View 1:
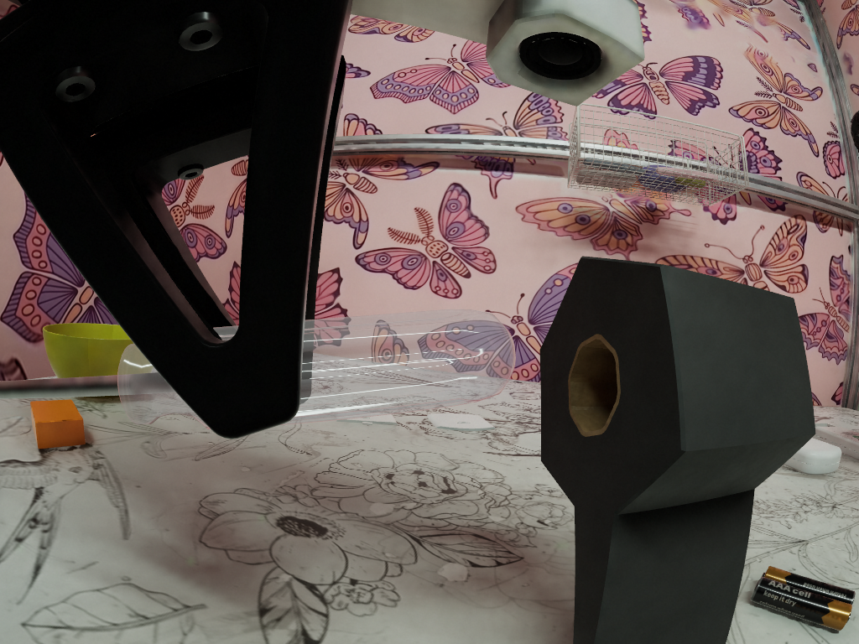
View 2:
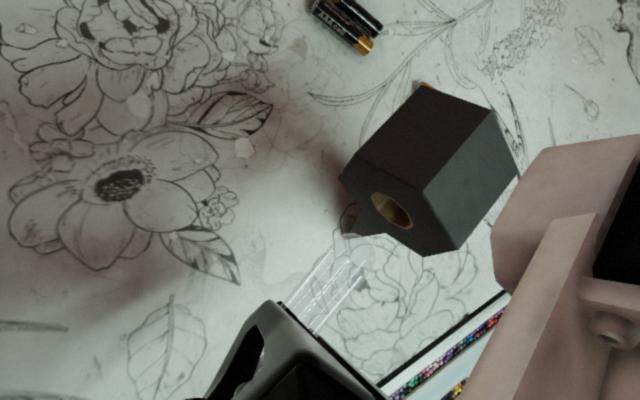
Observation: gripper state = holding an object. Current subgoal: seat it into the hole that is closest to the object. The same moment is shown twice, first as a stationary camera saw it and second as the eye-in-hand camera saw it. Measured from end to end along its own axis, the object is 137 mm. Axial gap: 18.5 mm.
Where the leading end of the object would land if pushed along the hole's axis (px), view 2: x=395, y=206
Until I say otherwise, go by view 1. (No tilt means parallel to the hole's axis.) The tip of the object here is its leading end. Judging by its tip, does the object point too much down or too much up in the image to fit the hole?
up
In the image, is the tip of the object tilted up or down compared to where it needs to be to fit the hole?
up
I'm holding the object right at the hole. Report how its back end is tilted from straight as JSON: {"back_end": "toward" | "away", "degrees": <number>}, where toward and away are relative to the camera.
{"back_end": "toward", "degrees": 5}
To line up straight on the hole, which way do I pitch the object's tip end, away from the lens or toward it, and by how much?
Toward the lens, 5°
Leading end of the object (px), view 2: x=366, y=239
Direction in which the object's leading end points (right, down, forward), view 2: [0.65, -0.75, 0.08]
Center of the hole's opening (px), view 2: x=391, y=211
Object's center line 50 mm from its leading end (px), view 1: x=249, y=377
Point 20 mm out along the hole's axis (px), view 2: x=360, y=245
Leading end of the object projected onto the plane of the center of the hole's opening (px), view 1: x=588, y=357
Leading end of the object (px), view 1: x=508, y=351
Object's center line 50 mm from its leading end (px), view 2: x=281, y=340
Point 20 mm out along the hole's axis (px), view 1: x=503, y=381
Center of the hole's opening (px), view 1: x=591, y=386
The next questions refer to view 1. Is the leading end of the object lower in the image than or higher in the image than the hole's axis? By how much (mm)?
Higher, 6 mm
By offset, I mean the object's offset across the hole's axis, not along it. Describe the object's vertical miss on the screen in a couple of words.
Too far up
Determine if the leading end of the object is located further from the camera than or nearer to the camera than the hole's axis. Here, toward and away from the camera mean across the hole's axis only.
Further
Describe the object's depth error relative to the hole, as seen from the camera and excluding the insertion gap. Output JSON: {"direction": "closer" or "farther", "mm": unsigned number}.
{"direction": "farther", "mm": 2}
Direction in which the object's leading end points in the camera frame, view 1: [0.97, -0.08, 0.24]
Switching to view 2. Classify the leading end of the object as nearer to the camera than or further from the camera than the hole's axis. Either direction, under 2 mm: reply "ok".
Nearer
